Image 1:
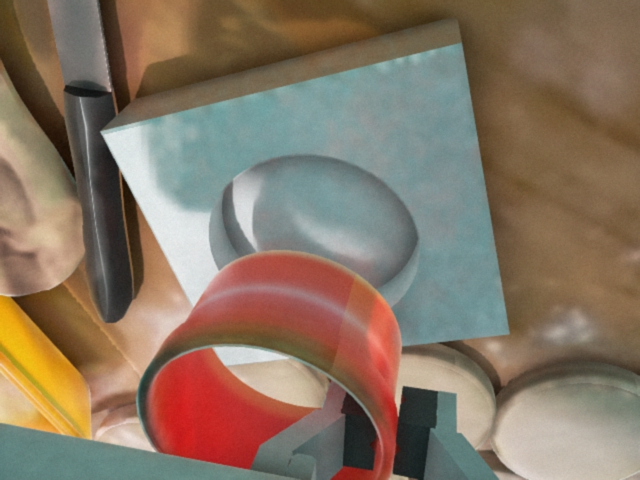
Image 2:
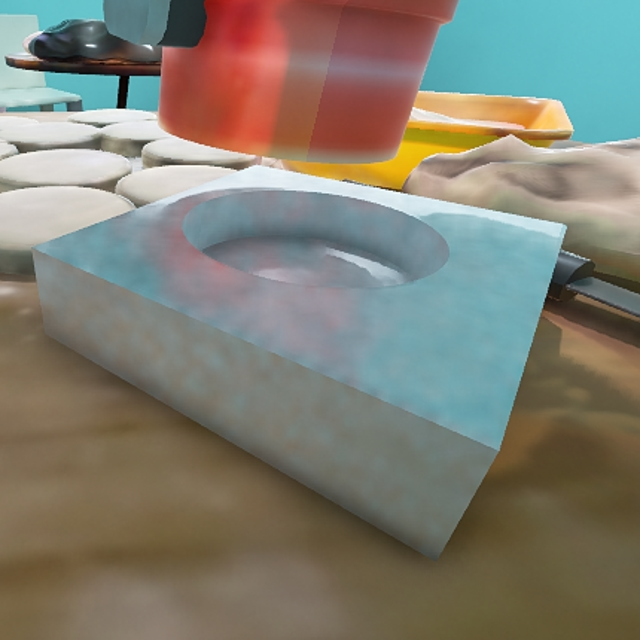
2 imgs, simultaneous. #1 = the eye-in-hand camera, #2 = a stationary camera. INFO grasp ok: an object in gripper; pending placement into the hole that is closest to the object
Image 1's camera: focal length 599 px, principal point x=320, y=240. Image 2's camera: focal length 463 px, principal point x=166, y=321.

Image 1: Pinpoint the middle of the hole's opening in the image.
x=312, y=250
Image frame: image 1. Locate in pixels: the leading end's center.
x=298, y=336
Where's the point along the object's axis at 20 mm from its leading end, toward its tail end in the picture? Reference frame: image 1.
x=281, y=382
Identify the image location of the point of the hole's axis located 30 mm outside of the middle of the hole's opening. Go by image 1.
x=296, y=310
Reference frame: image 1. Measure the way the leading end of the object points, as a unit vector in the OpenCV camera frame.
[0.21, -0.53, 0.82]
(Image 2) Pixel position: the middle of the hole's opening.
x=308, y=227
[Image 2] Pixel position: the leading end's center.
x=273, y=134
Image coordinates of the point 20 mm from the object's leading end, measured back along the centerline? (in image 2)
x=289, y=52
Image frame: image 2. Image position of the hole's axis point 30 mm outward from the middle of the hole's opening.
x=329, y=109
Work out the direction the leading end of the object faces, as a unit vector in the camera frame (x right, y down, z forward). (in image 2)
[-0.09, 0.85, 0.53]
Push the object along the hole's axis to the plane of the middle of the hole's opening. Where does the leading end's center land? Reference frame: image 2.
x=264, y=207
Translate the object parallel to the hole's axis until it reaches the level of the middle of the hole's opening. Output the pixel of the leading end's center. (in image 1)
x=308, y=294
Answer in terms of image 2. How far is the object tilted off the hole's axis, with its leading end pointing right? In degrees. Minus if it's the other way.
-4
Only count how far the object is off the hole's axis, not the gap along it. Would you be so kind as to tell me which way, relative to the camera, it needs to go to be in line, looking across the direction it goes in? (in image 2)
Toward the camera
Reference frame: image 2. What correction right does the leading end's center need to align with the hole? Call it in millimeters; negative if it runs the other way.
+13.1
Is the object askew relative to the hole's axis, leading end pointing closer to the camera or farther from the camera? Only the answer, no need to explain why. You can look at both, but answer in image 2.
Closer
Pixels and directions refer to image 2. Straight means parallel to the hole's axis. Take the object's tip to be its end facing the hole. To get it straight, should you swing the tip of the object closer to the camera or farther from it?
farther
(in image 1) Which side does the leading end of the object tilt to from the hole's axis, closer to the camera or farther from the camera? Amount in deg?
1 deg farther
